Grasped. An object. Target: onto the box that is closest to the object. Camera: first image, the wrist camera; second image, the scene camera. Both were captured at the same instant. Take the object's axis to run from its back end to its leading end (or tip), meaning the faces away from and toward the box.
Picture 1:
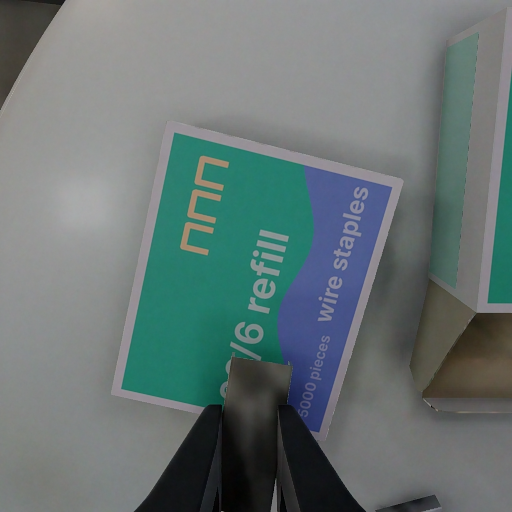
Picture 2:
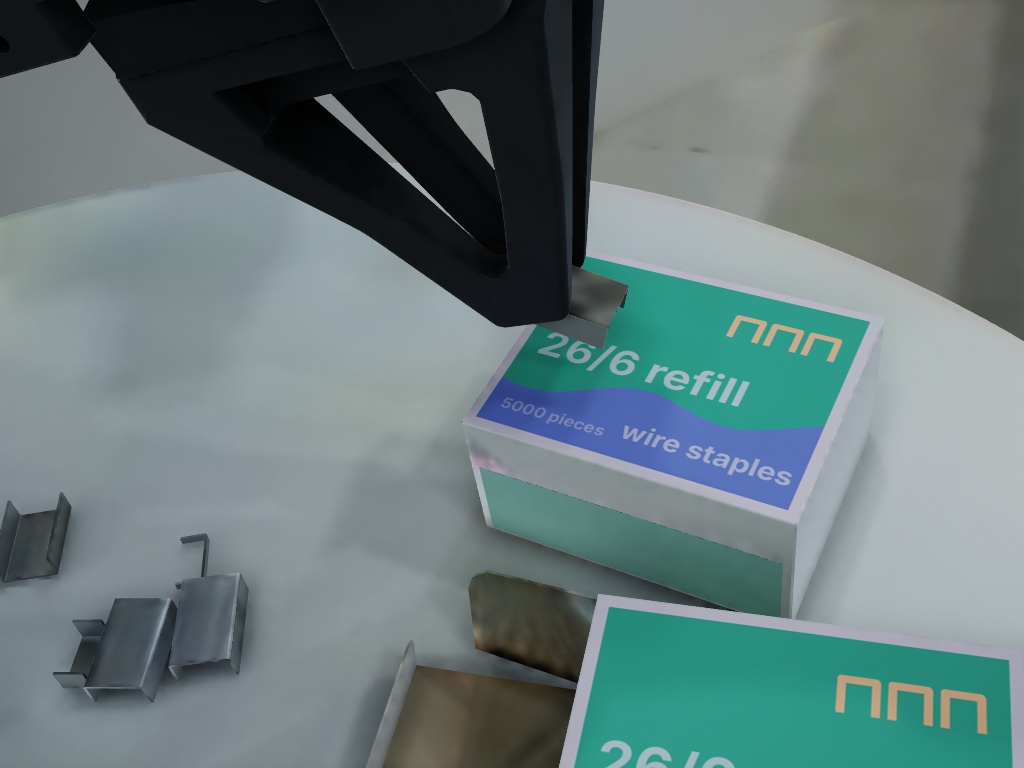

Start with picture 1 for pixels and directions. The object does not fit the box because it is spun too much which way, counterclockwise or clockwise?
counterclockwise
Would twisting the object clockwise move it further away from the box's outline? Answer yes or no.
No
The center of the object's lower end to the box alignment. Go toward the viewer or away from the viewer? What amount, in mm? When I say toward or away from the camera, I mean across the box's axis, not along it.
24.9 mm toward
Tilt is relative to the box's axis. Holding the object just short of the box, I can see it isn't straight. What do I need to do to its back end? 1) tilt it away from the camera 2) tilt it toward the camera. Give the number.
1
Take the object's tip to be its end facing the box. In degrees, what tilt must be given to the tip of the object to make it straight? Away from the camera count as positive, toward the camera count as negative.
-14°
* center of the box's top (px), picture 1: (251, 292)
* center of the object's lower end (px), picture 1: (250, 428)
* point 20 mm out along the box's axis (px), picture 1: (251, 321)
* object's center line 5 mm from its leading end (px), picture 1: (250, 435)
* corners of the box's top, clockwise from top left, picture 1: (165, 118), (406, 178), (325, 443), (109, 396)
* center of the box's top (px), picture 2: (674, 368)
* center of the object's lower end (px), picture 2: (538, 300)
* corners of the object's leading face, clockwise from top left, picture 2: (478, 253), (624, 306), (602, 349), (452, 293)
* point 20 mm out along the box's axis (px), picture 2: (670, 291)
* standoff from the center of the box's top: 15.6 mm
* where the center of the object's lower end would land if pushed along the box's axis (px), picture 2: (548, 358)
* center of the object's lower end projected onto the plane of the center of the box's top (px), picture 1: (250, 392)
